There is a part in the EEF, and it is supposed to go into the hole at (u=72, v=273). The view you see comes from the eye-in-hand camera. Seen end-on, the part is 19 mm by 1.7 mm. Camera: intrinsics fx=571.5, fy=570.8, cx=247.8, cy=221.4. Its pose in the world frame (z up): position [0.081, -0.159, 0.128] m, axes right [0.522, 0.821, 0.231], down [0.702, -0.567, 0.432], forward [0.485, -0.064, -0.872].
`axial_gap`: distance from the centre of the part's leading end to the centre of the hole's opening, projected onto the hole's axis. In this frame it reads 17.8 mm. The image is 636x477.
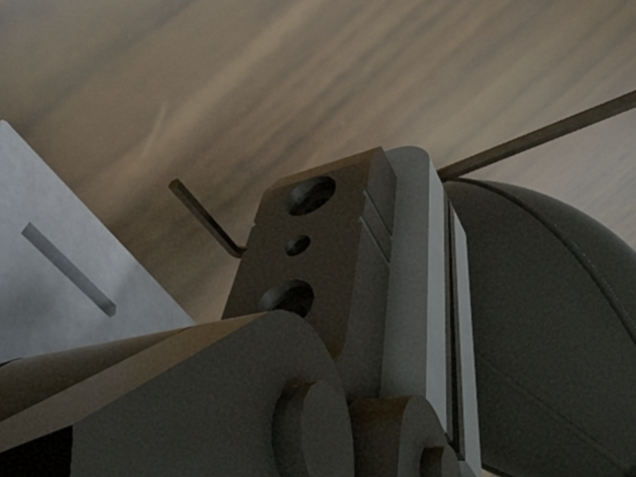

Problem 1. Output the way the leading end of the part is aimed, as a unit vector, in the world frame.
[-0.02, -0.93, -0.36]
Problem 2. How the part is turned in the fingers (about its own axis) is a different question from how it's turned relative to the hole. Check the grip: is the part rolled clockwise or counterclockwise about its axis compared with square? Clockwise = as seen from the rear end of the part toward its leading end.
counterclockwise
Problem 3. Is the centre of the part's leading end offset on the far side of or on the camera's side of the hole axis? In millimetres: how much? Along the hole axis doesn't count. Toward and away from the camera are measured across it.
9.9 mm to the far side
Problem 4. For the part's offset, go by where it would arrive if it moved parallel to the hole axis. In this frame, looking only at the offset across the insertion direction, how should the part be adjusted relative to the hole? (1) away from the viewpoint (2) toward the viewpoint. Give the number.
2
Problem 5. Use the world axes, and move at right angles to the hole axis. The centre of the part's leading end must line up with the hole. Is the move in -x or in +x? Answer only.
-x
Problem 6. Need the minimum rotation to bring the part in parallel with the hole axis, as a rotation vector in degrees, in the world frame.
[11, -1, 1]
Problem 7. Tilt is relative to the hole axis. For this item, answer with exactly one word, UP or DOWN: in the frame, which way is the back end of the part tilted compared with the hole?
UP
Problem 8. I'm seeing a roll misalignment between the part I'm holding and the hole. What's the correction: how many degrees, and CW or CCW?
11° CW
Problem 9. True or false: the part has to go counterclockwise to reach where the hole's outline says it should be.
False.
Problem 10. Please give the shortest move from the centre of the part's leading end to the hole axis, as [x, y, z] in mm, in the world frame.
[-4.8, -4.7, 7.4]
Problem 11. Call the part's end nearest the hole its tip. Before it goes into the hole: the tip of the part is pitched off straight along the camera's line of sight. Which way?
Toward the lens
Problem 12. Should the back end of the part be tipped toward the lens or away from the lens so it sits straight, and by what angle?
Toward the lens, 10°
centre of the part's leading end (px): [202, 226]
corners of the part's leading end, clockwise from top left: [164, 184], [235, 255], [235, 264], [163, 193]
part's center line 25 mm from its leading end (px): [361, 158]
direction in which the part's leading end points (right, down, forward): [-0.86, 0.36, 0.37]
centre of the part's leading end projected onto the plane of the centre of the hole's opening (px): [117, 253]
